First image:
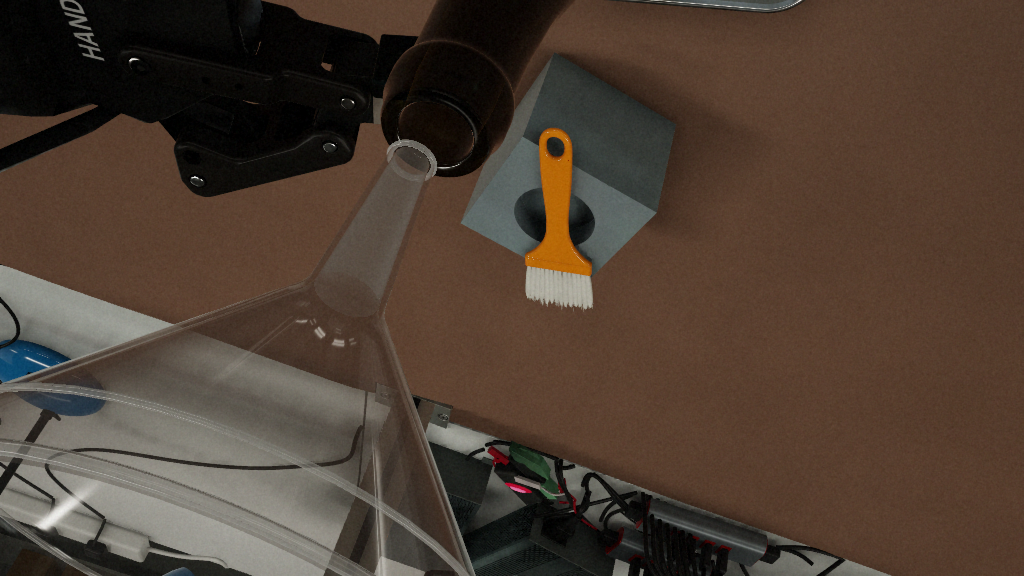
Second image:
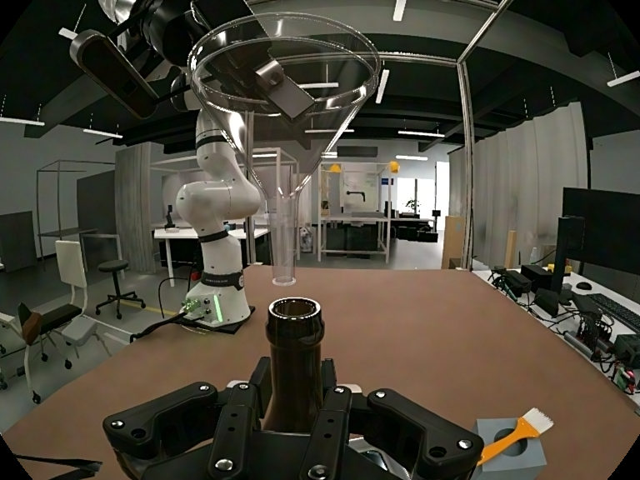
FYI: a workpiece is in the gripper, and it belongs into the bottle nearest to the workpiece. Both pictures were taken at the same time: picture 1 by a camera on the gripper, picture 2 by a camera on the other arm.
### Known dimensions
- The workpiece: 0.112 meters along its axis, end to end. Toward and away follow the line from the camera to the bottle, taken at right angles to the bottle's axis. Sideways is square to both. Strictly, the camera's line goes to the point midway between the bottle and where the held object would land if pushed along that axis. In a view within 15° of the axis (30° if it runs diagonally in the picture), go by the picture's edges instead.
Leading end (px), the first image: (413, 158)
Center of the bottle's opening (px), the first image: (434, 135)
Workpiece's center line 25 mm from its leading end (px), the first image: (375, 233)
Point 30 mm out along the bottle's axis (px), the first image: (394, 220)
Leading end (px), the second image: (284, 282)
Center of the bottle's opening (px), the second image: (294, 307)
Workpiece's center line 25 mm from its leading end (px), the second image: (282, 234)
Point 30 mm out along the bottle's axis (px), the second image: (293, 252)
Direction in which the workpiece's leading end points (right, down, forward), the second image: [0.00, 0.99, 0.17]
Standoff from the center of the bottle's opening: 14.3 mm
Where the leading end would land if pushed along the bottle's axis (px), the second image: (285, 307)
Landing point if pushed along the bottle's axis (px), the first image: (431, 119)
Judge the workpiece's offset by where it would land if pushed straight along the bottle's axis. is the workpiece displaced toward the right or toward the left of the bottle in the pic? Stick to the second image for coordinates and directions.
toward the left
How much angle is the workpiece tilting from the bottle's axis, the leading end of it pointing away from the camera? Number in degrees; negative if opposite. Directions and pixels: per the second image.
0
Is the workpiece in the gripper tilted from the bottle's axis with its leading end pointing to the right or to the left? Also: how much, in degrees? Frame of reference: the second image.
0°
